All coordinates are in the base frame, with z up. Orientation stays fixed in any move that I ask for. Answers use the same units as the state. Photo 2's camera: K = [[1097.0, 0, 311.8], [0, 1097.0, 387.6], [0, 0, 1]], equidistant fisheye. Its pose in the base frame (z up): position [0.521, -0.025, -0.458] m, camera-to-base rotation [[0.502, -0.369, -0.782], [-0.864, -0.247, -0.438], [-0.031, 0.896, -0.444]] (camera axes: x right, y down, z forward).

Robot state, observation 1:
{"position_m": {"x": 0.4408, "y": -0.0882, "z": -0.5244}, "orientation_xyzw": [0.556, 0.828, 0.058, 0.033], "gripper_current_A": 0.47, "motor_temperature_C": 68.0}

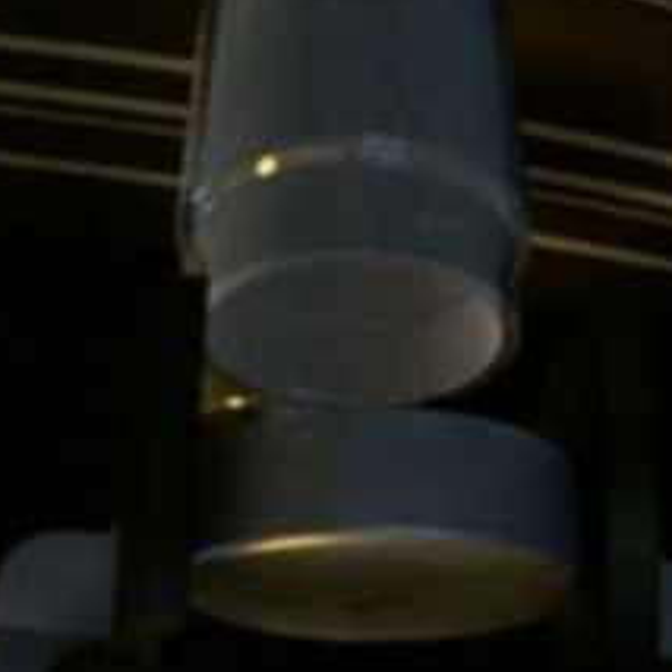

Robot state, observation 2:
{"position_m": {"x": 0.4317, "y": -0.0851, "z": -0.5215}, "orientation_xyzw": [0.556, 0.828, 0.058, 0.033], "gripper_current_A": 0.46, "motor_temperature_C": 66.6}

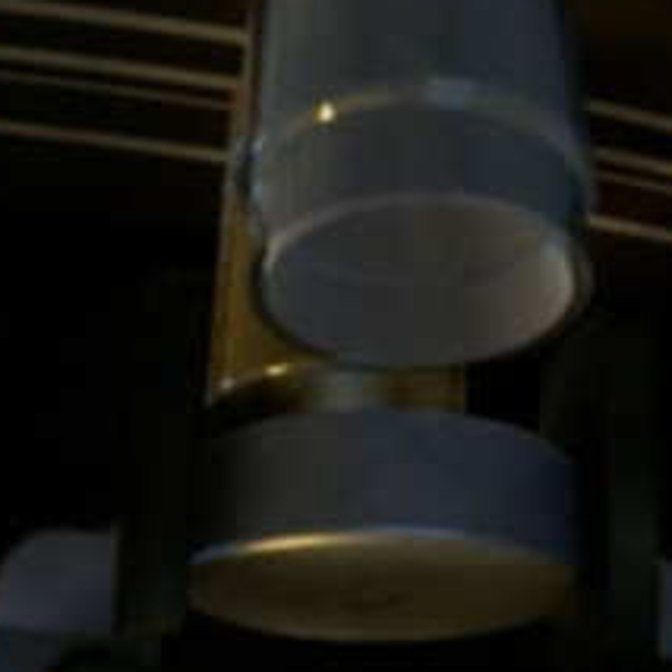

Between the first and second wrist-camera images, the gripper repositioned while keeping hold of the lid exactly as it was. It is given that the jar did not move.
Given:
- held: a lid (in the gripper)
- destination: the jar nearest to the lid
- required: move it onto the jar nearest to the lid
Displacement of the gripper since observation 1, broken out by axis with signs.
{"x": -0.0091, "y": 0.0031, "z": 0.0029}
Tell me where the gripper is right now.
{"x": 0.4317, "y": -0.0851, "z": -0.5215}
